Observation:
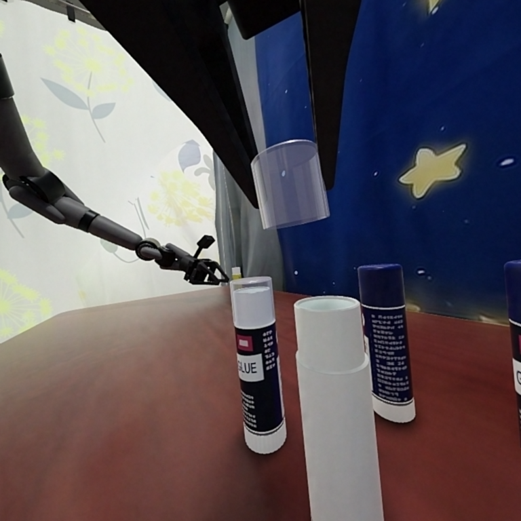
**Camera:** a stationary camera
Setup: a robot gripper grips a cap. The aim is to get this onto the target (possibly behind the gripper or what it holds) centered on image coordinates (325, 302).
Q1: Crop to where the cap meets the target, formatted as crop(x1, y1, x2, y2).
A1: crop(220, 100, 460, 340)
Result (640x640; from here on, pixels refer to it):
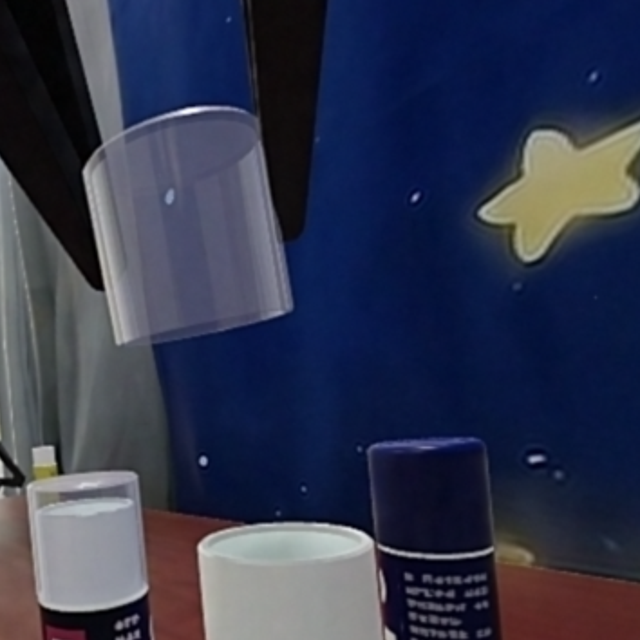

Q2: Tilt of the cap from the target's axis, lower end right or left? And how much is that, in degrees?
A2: Right, 5°

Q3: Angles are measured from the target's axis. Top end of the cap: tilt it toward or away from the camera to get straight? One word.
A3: away

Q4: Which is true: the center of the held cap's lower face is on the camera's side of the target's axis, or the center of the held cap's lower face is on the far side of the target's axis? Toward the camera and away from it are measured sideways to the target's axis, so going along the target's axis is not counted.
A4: Far side

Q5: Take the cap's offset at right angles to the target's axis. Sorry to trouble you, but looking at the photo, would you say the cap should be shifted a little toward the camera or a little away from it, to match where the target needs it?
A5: toward

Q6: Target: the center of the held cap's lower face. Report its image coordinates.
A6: (202, 329)

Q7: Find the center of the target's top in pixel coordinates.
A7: (281, 539)

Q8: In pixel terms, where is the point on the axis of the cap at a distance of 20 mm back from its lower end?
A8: (176, 188)

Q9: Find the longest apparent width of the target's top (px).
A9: 174 px

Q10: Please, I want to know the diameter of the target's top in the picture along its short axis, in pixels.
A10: 39 px

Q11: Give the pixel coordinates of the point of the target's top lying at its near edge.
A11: (289, 562)

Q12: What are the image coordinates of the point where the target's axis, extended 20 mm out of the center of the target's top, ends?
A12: (267, 392)

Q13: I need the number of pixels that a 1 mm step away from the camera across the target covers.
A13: 1.8

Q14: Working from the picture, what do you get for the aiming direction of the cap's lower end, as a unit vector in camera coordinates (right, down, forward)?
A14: [0.19, 0.98, 0.08]

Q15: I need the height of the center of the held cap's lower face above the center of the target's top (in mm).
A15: 30.0 mm

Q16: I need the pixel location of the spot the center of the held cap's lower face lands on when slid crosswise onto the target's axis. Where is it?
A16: (260, 318)

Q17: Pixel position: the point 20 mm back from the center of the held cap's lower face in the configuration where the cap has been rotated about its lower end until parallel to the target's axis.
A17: (189, 190)

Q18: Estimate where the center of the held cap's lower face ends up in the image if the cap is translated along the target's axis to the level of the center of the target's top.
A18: (222, 537)
